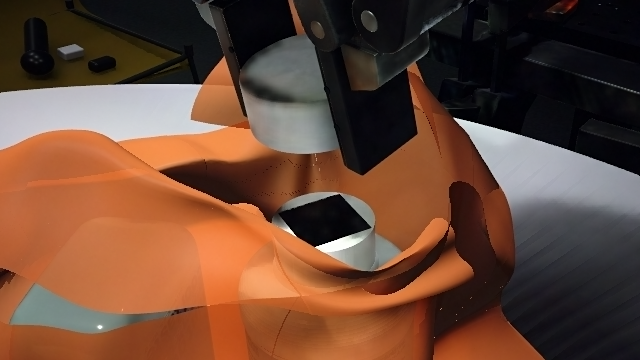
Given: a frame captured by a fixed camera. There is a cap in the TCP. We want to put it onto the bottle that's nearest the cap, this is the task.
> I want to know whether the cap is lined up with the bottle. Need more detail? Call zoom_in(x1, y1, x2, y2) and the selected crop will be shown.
zoom_in(130, 0, 480, 350)
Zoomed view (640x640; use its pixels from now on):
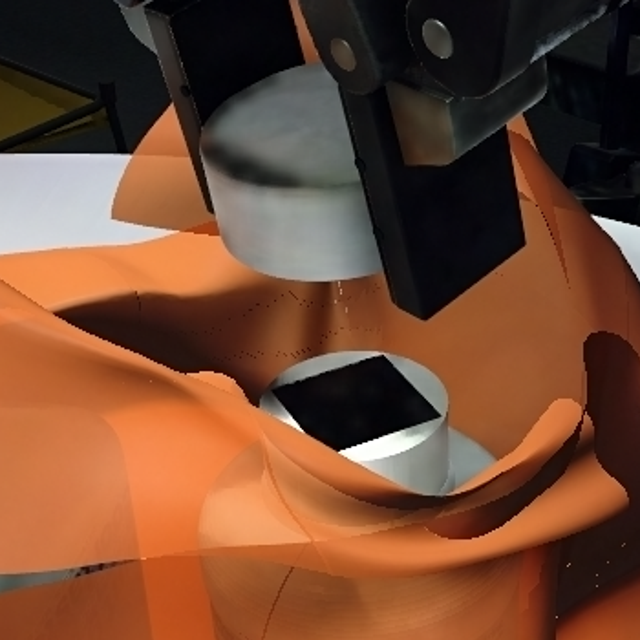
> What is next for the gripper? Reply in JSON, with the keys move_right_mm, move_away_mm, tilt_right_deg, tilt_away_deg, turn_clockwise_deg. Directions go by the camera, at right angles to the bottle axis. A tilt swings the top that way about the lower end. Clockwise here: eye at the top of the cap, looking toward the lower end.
{"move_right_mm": -0.7, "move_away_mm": -4.1, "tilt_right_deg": 6, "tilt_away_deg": 4, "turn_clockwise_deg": 0}
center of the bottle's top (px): [353, 403]
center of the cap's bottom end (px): [346, 206]
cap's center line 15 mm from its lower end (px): [330, 119]
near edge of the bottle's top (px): [356, 461]
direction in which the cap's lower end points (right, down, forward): [0.15, 0.79, 0.59]
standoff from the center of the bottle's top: 33.8 mm
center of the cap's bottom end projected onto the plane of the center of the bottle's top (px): [356, 388]
